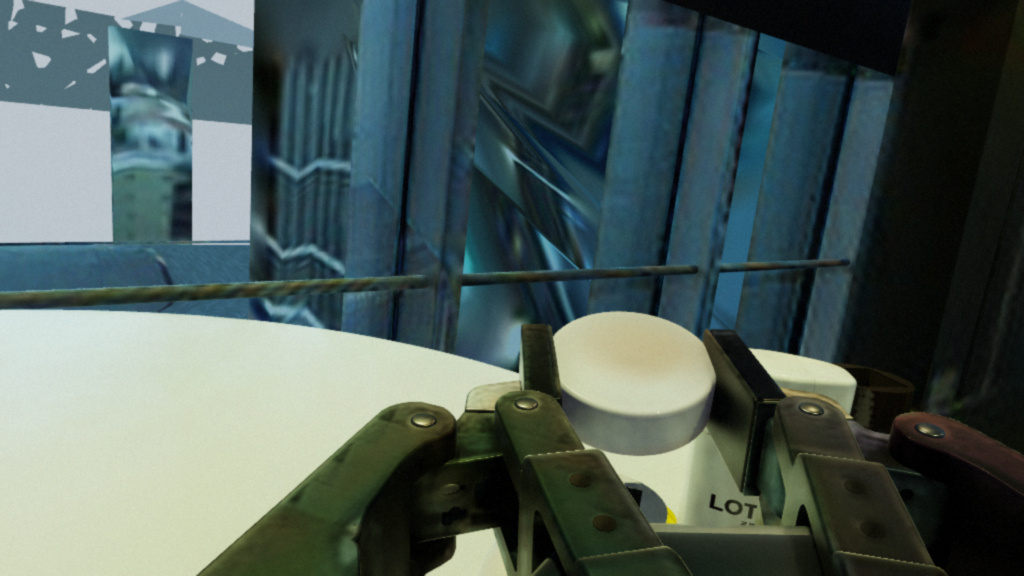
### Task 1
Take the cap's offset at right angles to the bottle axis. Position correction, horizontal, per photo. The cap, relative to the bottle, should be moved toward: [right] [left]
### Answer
Left
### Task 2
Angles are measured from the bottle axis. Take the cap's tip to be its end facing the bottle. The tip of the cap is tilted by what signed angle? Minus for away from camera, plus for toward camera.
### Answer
-21°
